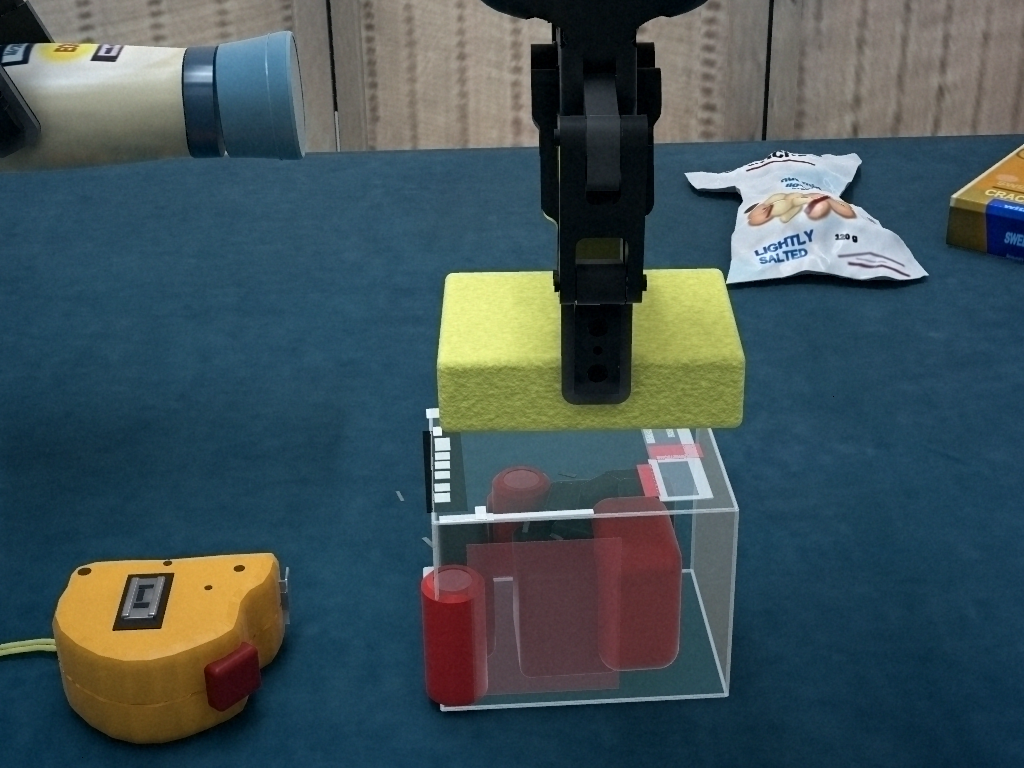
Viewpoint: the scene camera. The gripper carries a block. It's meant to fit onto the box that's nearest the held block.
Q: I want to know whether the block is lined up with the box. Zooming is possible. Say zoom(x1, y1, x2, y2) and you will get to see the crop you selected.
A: zoom(310, 140, 850, 680)
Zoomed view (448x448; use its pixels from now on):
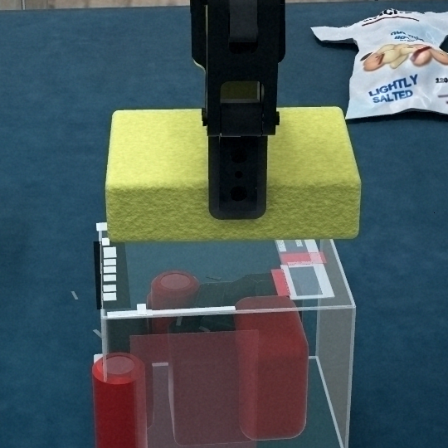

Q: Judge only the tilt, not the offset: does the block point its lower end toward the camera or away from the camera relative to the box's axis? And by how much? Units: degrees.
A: away, 1.0 deg

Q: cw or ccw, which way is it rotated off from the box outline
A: cw

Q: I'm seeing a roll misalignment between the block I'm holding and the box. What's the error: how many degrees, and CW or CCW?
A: 3.7° CW

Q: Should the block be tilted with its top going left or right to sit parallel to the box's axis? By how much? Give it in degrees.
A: right, 0.1 deg

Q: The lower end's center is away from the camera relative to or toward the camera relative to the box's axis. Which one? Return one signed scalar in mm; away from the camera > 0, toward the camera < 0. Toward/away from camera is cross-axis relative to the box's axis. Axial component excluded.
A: -0.9

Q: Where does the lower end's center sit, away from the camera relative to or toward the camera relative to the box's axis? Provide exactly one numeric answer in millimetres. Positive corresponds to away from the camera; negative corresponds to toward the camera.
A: -0.9

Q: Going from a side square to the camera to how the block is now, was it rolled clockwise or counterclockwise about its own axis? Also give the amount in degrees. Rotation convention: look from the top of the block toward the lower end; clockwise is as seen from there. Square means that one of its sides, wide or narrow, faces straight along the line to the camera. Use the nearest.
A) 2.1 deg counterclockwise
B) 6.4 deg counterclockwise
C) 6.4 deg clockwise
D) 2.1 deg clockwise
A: A
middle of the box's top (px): [217, 261]
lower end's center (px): [229, 200]
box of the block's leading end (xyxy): [108, 161, 358, 244]
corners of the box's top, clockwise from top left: [92, 221], [324, 211], [357, 305], [94, 317]
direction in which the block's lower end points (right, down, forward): [0.02, 0.88, 0.48]
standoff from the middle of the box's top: 29.3 mm
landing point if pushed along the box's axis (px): [229, 262]
